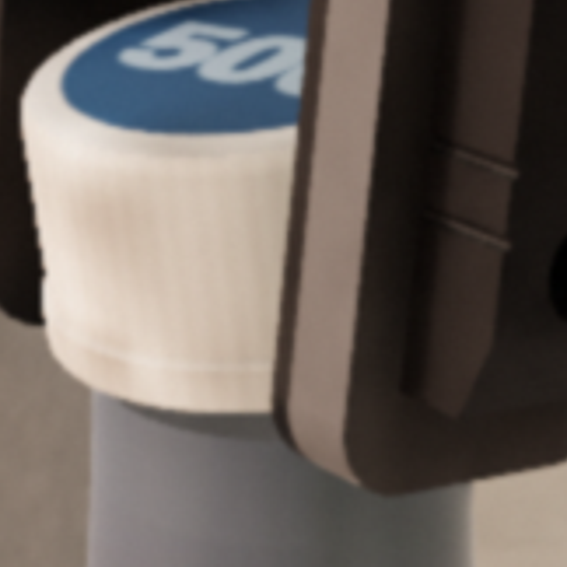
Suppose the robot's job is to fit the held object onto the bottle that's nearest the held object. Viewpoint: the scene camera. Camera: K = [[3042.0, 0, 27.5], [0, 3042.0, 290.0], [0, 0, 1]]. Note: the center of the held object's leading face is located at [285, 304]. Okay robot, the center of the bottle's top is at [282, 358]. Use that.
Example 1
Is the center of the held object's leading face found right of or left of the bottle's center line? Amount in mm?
Right, 0.2 mm

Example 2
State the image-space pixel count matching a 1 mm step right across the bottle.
15.3

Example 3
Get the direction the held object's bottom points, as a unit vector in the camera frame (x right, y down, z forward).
[0.15, 0.90, 0.40]

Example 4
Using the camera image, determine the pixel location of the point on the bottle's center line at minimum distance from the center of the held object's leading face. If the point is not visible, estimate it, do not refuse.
[282, 306]

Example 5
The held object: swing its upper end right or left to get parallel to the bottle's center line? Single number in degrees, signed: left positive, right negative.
-7

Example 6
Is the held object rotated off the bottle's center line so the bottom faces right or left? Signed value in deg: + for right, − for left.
+7

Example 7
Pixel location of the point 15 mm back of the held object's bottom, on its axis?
[259, 89]

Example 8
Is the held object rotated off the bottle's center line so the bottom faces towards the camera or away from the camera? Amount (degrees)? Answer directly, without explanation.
Away, 2°

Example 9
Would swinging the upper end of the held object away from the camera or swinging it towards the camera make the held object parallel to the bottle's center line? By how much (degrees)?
Away, 2°

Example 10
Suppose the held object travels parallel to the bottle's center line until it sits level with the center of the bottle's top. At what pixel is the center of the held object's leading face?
[285, 356]
